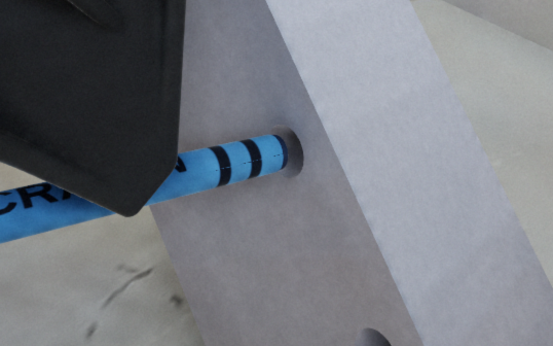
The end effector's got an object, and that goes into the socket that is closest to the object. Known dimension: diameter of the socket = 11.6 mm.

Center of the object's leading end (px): (278, 151)
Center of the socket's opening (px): (284, 151)
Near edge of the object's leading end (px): (288, 148)
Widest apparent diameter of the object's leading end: 36 px
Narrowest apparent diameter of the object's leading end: 21 px
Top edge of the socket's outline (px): (276, 125)
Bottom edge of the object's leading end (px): (283, 169)
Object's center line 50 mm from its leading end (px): (22, 212)
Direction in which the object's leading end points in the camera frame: [0.70, -0.11, 0.70]
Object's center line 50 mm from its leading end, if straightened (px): (33, 235)
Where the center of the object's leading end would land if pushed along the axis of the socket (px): (285, 149)

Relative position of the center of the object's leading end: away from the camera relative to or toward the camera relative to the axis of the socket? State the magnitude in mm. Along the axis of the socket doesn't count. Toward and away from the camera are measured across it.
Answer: 0 mm

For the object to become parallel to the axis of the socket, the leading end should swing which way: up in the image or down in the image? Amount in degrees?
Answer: Up, 5°

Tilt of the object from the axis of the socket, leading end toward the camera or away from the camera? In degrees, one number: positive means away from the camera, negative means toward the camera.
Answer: -2
